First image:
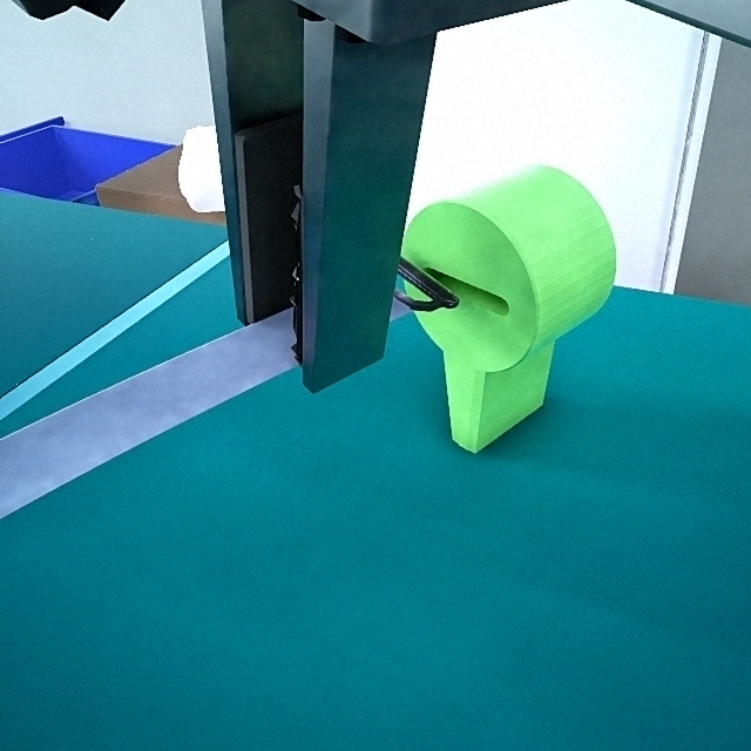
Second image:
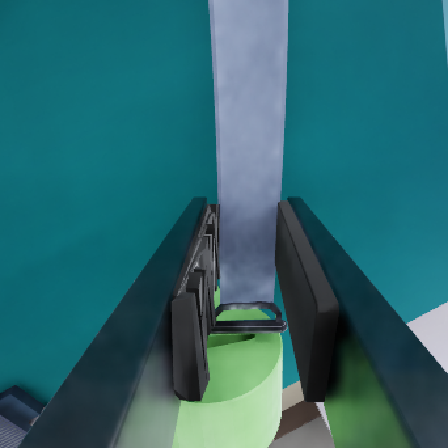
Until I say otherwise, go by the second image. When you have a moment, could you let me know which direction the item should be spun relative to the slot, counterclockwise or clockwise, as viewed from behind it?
Counterclockwise
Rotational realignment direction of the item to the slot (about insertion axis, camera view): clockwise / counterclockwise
counterclockwise
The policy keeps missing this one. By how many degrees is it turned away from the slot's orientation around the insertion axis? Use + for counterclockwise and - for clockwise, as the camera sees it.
-13.3°
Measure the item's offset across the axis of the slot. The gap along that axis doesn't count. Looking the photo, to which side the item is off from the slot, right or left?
Right
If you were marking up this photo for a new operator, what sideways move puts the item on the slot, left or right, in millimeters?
Left, 10.7 mm
